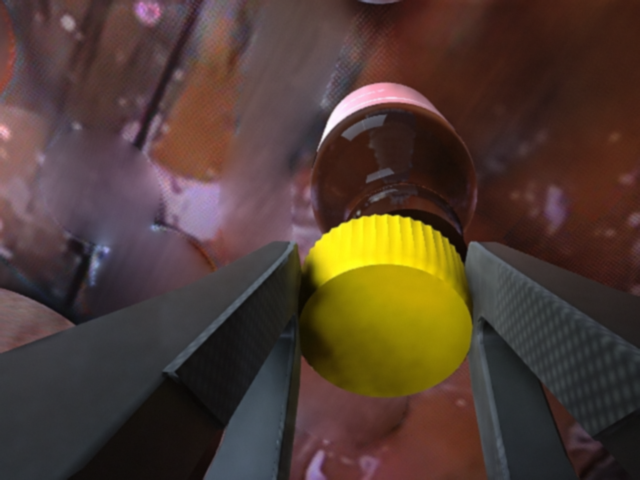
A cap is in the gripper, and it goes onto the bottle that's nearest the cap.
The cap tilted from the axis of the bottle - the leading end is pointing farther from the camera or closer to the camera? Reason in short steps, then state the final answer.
If it were straight, the cap would be seen about 26° from end-on
It's seen about 36° from end-on
Its back end leans 36 - 26 = 10° farther from the camera, so its leading end points closer to the camera
So: Closer

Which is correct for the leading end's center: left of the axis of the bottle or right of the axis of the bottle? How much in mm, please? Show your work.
Leading end at (381, 286), bottle at (406, 268)
Gap along the axis ≈ 8.5 mm
Pushed straight on, it lands at (380, 268)
Its miss has a component of 25.9 px left
Scale that way ≈ 4.98 px/mm
Offset = 25.9 / 4.98 = 5.2 mm
So: Left, 5.2 mm

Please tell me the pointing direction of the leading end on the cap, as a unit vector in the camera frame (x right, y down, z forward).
[0.07, -0.52, 0.85]

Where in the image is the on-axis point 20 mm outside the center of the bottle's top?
(415, 317)

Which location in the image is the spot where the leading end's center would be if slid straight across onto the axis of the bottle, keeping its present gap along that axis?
(409, 286)
